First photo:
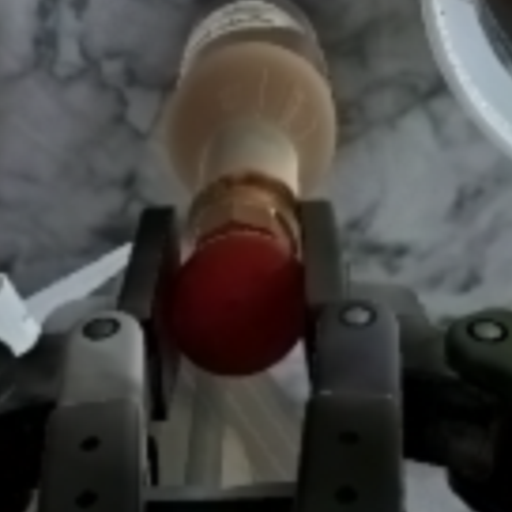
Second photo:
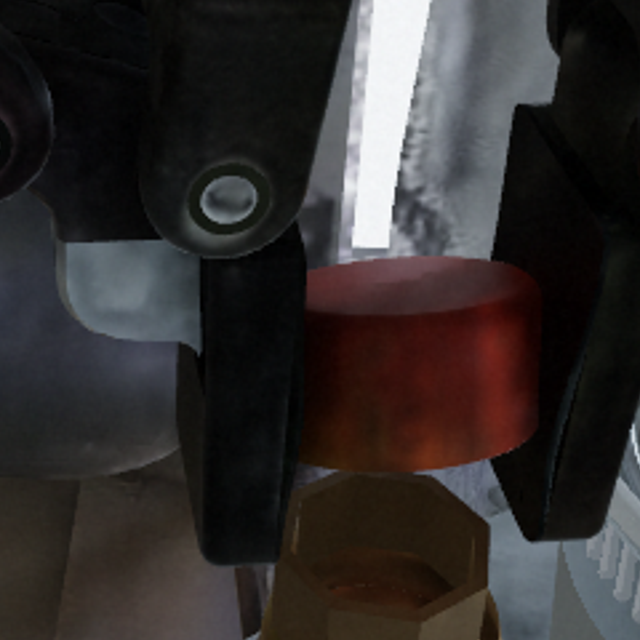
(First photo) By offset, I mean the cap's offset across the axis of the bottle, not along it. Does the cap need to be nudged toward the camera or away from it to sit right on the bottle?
Away from it
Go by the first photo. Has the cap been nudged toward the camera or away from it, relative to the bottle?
Toward it
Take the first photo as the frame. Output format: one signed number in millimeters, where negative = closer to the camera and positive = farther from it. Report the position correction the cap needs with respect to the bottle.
1
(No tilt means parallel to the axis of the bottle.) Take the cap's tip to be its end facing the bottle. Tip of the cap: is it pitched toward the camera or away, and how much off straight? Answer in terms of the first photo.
Away, 22°
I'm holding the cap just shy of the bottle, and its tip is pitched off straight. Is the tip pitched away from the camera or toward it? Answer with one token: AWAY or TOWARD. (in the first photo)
AWAY
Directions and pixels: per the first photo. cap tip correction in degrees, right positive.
-4
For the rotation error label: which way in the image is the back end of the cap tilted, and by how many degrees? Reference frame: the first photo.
Left, 4°
